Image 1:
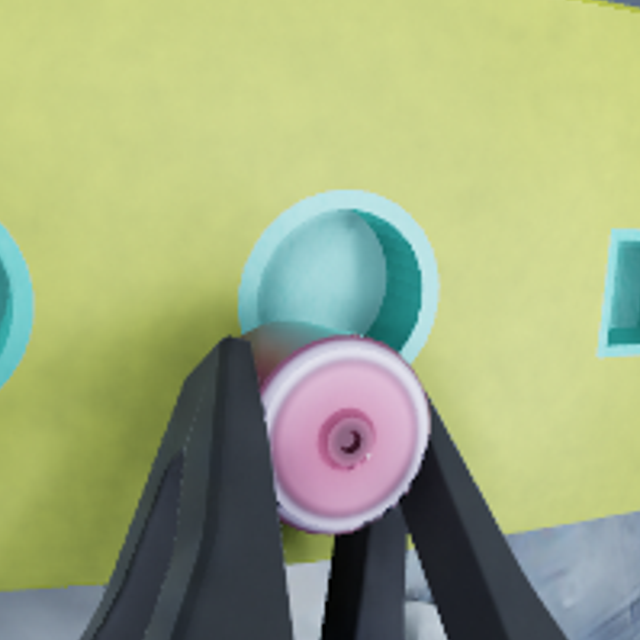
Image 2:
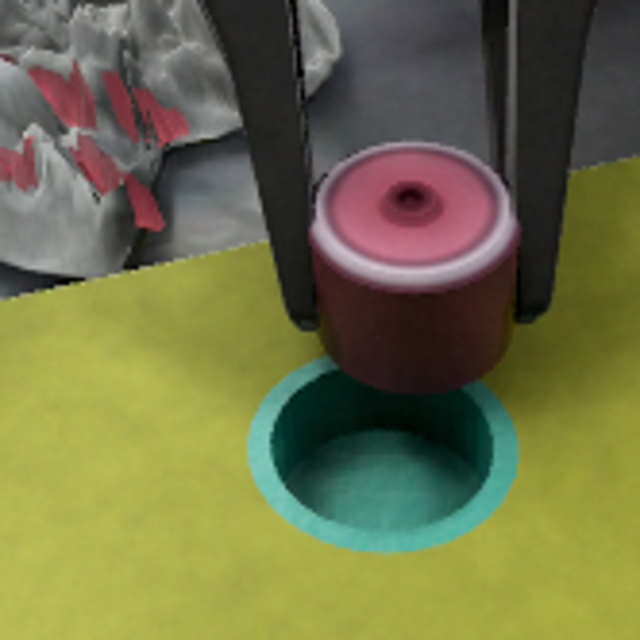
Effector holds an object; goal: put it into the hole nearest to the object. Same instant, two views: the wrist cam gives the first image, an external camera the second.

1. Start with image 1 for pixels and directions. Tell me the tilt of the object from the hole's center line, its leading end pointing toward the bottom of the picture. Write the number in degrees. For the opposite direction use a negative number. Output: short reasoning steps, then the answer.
Leading end at (285, 409)
20 mm back along its center line: (346, 439)
If it were straight, that would be at (340, 460)
The difference has a component of 19.0 px toward the top of the picture
At about 7.56 px/mm, that's 19.0 / 7.56 = 2.5 mm
Its rear end leans asin(2.5 / 20) = 7° that way, so its leading end points toward the bottom of the picture
Final answer: 7
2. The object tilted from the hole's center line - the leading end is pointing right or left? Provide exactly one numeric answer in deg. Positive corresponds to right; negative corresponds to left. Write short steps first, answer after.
Leading end at (285, 409)
20 mm back along its center line: (346, 439)
If it were straight, that would be at (340, 460)
The difference has a component of 6.0 px right
At about 7.56 px/mm, that's 6.0 / 7.56 = 0.8 mm
Its rear end leans asin(0.8 / 20) = 2° that way, so its leading end points left
Final answer: -2
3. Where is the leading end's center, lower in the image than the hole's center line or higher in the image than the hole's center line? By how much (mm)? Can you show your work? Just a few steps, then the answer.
Leading end at (285, 409), hole at (343, 299)
Gap along the axis ≈ 4.7 mm
Pushed straight in, it lands at (275, 399)
Its miss has a component of 94.6 px toward the bottom of the picture
Scale that way ≈ 6.58 px/mm
Offset = 94.6 / 6.58 = 14.4 mm
Final answer: Lower, 14.4 mm
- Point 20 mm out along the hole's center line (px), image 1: (405, 330)
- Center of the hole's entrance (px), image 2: (380, 440)
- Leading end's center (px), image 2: (412, 314)
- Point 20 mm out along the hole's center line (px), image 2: (372, 316)
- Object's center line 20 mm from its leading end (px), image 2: (410, 204)
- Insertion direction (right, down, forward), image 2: [0.14, 0.83, 0.53]
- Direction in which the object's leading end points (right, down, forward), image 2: [0.14, 0.76, 0.64]
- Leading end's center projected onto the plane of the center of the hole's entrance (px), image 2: (413, 341)
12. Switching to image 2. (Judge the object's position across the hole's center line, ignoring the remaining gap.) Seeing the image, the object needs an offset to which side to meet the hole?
The left
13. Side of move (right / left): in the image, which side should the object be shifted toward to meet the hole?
Left
